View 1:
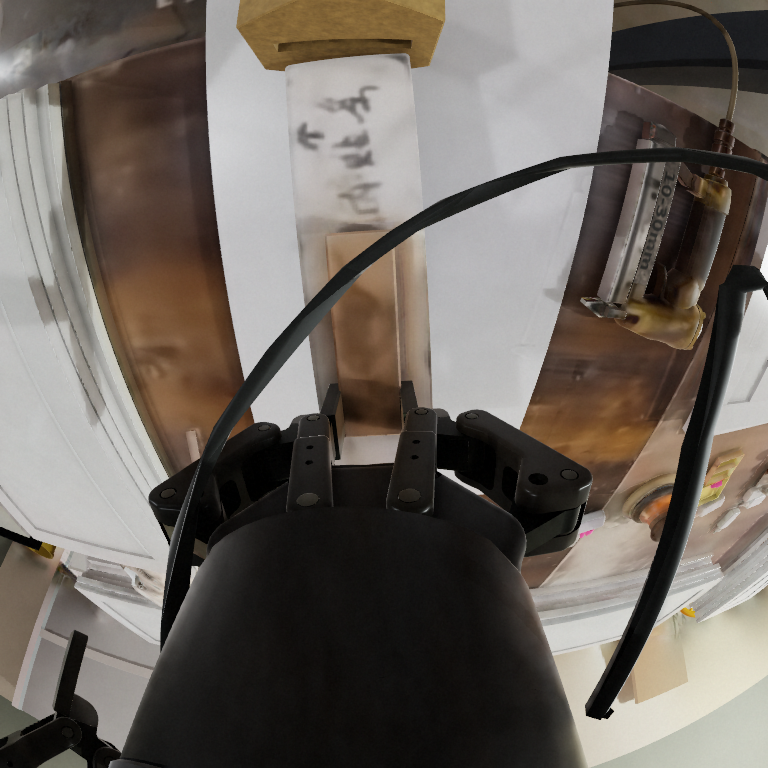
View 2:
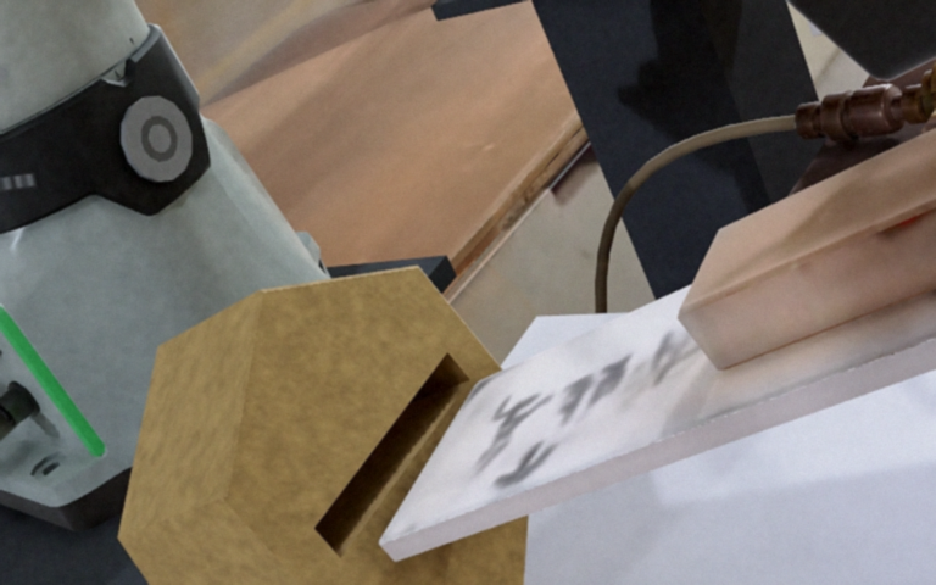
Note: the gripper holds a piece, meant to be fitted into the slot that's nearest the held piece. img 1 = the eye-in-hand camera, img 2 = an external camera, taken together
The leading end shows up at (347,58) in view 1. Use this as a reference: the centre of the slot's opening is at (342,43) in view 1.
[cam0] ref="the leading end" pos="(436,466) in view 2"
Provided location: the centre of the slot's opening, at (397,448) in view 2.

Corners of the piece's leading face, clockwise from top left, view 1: (285,64), (408,53), (408,57), (287,69)

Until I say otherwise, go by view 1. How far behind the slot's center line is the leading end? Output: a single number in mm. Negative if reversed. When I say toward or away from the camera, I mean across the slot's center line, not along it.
+8.4

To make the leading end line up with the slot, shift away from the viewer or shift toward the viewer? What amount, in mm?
8.4 mm toward
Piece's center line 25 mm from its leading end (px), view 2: (511,436)

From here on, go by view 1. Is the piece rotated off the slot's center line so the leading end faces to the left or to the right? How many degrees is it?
4.8° left

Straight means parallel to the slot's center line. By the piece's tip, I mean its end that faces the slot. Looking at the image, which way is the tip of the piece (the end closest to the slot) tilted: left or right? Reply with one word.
left

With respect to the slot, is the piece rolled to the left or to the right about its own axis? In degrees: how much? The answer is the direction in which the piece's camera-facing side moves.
1.0° left

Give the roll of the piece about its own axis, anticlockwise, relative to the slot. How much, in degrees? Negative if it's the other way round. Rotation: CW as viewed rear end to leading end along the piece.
+1.0
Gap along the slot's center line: 4.7 mm
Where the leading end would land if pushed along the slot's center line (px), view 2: (423,471)
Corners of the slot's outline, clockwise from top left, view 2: (447,352), (470,379), (340,558), (314,528)
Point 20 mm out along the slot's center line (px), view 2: (452,428)
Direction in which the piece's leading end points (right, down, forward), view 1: [-0.06, -0.93, -0.36]
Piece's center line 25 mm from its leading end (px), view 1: (349,103)
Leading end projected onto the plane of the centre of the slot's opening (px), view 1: (347,51)

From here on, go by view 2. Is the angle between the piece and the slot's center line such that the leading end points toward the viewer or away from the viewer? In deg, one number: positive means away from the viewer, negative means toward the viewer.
-4.3
